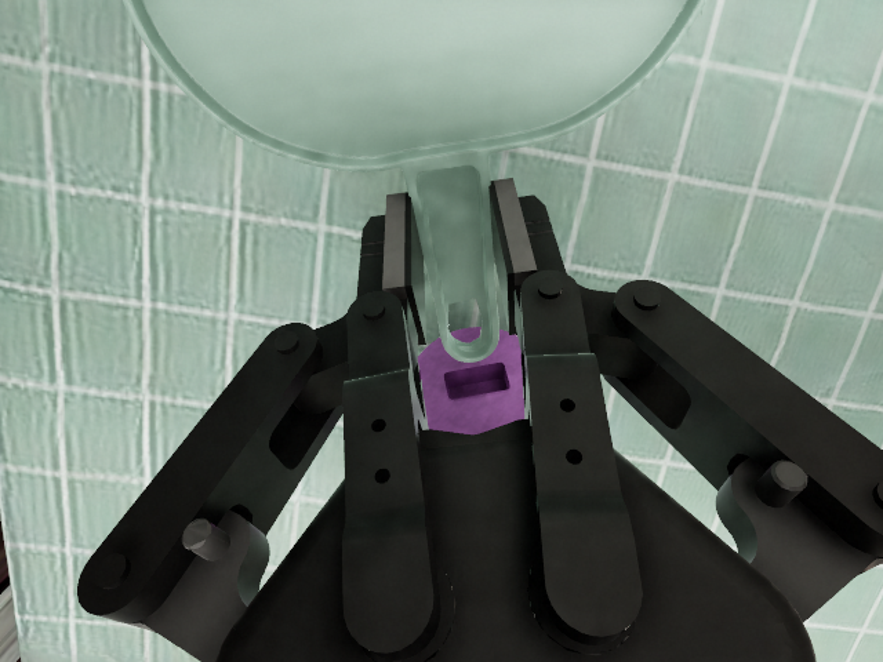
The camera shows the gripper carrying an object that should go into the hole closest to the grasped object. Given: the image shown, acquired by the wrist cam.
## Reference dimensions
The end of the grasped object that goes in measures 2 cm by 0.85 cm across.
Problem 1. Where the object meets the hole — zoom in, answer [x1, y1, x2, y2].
[320, 140, 630, 450]
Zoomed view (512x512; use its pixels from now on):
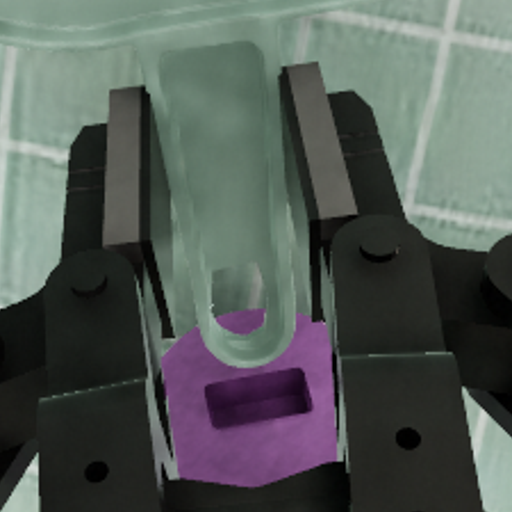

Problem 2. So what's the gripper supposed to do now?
Swing the object's rear end 4° towards the camera, pivoting on its leading end. Twist it 5° counterclockwise, as seen from its rear end. Then slide it straight in.

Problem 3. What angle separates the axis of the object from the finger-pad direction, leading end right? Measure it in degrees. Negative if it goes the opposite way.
0

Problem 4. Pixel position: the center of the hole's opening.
[257, 397]

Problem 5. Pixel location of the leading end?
[251, 355]

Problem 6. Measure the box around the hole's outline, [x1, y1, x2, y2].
[203, 366, 314, 430]

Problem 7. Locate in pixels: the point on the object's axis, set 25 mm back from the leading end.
[239, 274]

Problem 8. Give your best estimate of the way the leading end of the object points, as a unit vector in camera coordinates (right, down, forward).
[0.14, 0.68, 0.72]

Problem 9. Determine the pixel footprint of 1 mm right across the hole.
4.2

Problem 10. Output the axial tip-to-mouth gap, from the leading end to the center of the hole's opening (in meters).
0.0167 m

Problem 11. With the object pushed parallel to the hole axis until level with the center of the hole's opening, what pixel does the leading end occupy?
[256, 397]

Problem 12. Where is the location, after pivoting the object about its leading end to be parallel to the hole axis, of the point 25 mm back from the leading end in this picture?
[241, 281]
